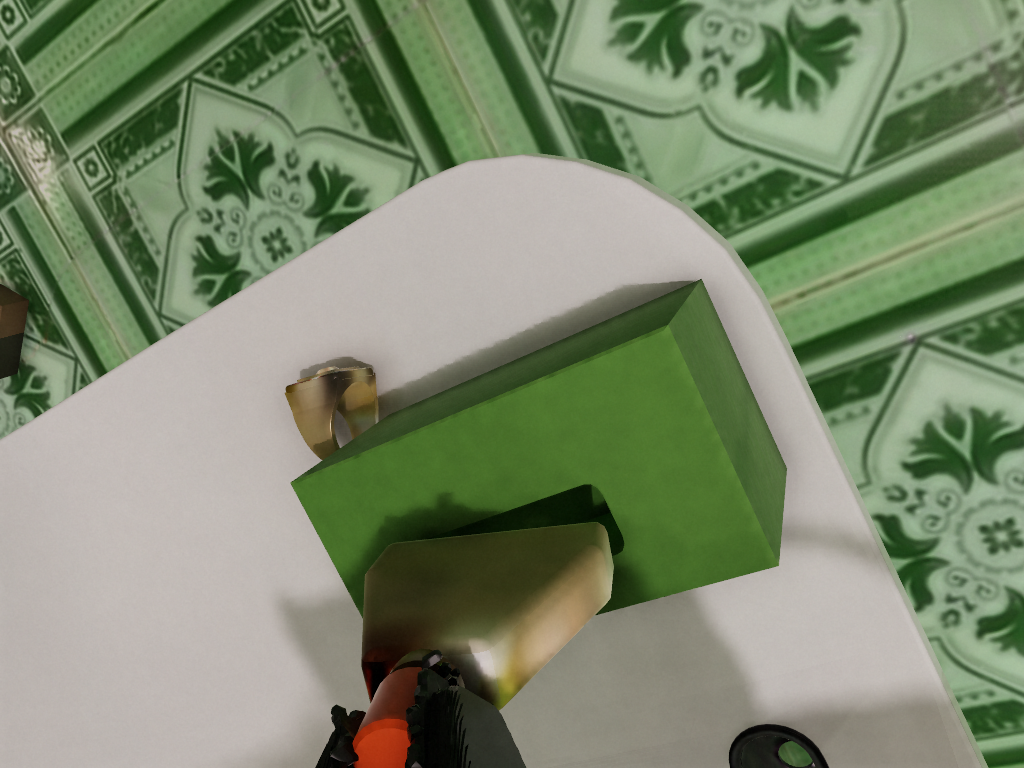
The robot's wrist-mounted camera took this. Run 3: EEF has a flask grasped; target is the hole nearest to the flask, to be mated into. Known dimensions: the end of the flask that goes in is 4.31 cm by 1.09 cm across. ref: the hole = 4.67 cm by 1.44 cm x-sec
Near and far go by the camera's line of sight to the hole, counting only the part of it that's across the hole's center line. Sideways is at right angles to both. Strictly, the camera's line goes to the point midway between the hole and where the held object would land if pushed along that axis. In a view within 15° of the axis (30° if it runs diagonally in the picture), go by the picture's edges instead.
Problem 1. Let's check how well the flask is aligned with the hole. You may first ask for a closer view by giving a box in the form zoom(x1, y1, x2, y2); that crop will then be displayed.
zoom(220, 248, 740, 768)
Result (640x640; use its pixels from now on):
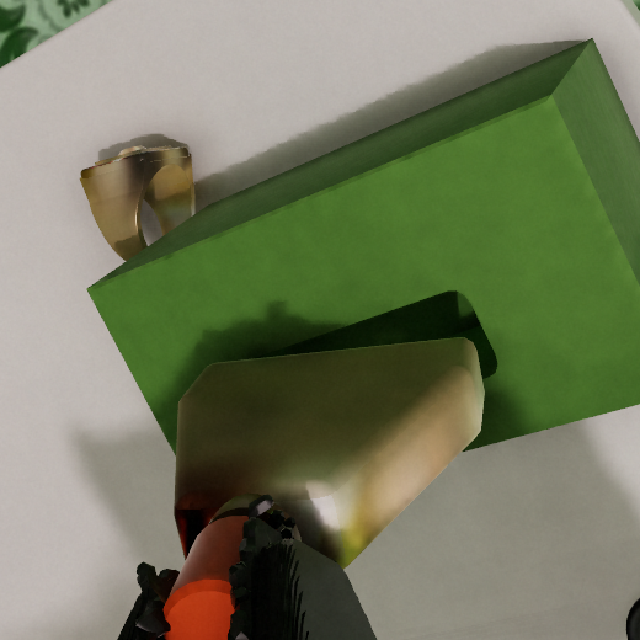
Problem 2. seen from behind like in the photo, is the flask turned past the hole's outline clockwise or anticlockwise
clockwise
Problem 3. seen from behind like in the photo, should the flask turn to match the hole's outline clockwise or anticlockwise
anticlockwise
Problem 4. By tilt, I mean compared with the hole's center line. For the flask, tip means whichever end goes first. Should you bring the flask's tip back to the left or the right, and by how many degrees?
The right, 3°
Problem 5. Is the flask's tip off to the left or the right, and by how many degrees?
The left, 3°
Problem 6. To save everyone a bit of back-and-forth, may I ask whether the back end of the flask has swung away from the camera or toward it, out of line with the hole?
Toward
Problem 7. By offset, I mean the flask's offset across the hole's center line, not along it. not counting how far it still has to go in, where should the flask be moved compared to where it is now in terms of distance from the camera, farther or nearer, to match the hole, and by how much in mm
farther, 0.6 mm
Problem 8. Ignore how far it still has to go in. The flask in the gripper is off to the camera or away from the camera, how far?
To the camera, 0.6 mm.
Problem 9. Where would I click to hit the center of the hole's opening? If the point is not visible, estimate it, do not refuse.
(348, 373)
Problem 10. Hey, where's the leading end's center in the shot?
(342, 379)
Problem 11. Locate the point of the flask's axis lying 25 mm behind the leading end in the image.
(297, 460)
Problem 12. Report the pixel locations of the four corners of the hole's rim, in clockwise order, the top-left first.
(208, 373), (462, 285), (504, 373), (248, 450)
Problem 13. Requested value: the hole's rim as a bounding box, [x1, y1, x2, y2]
[208, 285, 504, 450]
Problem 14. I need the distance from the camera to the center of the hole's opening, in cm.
16.0 cm
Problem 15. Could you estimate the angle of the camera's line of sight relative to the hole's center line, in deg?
35
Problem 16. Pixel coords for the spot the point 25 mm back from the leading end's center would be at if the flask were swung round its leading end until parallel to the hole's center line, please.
(276, 470)
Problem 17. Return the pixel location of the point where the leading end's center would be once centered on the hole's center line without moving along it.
(341, 382)
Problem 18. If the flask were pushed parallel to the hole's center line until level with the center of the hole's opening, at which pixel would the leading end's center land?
(349, 370)
